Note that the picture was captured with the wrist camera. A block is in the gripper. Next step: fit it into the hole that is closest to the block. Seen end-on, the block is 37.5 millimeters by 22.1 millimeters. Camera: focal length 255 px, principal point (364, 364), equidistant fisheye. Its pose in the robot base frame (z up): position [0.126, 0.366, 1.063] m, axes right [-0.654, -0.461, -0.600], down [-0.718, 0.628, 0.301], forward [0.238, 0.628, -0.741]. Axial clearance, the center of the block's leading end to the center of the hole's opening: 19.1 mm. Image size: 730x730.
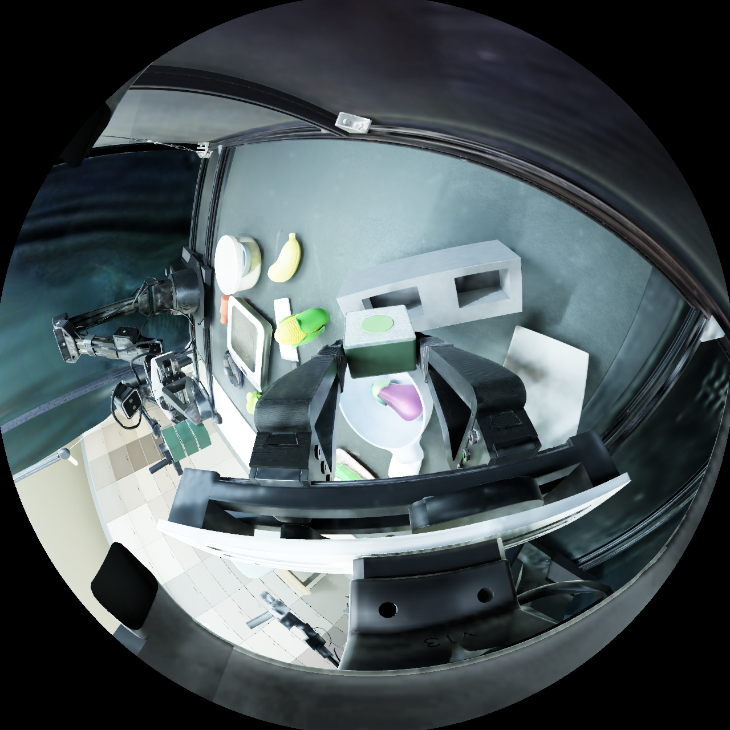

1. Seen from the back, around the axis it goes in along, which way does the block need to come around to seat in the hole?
Counterclockwise
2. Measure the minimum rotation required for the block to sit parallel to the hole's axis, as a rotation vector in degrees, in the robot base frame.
[-4, 6, -3]
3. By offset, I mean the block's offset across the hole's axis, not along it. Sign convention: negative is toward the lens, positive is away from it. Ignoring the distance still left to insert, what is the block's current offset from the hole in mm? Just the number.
1.7
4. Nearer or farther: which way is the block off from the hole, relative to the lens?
Farther
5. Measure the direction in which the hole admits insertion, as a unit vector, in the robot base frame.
[0.59, 0.00, -0.81]
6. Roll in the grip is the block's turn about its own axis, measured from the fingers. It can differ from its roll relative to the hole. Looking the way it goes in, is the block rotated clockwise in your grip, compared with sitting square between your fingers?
No
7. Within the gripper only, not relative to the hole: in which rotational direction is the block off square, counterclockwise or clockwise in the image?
Counterclockwise
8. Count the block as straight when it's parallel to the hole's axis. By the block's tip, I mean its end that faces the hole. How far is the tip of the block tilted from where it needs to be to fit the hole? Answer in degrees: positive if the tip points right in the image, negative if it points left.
-7°
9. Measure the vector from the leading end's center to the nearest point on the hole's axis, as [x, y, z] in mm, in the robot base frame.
[-6.7, -6.0, -4.8]
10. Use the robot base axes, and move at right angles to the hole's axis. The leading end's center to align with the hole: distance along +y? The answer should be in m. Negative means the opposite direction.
-0.0060
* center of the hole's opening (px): (393, 307)
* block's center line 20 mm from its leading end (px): (379, 340)
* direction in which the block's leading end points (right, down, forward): [-0.03, -0.65, 0.76]
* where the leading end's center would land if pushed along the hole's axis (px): (378, 308)
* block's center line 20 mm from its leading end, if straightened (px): (375, 340)
